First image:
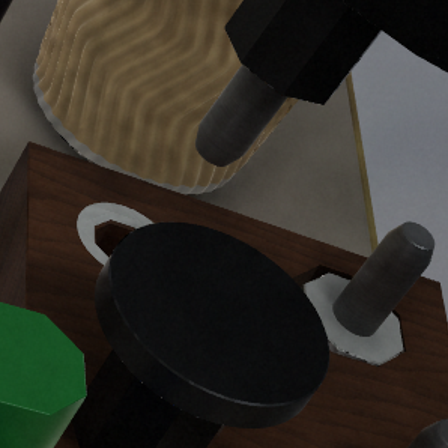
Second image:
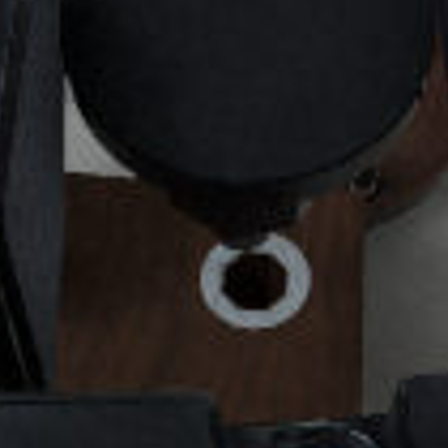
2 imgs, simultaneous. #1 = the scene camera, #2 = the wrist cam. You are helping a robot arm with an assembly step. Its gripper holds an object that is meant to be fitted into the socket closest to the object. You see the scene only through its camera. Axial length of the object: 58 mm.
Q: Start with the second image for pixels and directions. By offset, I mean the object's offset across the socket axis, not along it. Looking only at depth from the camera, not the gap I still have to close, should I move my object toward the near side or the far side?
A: Toward the far side.

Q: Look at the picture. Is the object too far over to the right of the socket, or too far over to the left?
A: left

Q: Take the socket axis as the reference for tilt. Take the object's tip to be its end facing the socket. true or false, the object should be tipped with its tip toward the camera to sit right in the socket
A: true

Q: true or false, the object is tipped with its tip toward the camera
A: false
